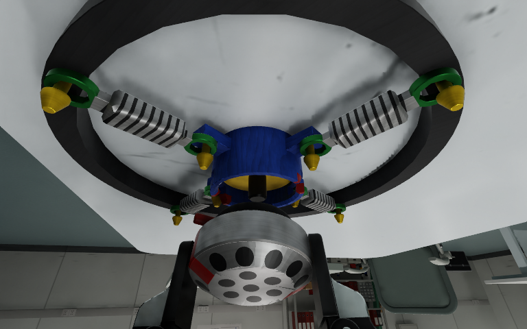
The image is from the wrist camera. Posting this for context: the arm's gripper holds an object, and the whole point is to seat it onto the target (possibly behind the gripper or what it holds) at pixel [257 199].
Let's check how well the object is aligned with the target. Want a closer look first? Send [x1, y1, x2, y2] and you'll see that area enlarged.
[160, 129, 360, 329]
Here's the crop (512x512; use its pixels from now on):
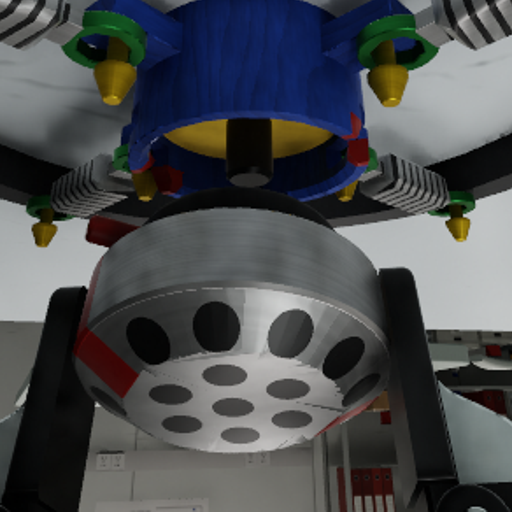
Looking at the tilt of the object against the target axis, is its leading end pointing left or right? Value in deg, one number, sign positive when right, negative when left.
+1
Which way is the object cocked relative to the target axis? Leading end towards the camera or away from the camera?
away
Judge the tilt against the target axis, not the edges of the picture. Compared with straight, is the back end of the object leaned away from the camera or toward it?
Toward the camera
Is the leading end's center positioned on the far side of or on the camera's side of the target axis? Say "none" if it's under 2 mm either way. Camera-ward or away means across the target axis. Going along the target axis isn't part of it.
none
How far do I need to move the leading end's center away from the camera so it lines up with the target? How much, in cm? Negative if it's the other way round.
+0.02
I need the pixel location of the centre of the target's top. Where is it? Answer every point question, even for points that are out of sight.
[249, 180]
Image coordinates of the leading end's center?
[238, 253]
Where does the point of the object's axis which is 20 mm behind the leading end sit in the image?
[235, 333]
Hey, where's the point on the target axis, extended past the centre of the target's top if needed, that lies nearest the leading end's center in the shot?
[249, 253]
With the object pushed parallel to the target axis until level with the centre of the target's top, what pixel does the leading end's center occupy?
[238, 180]
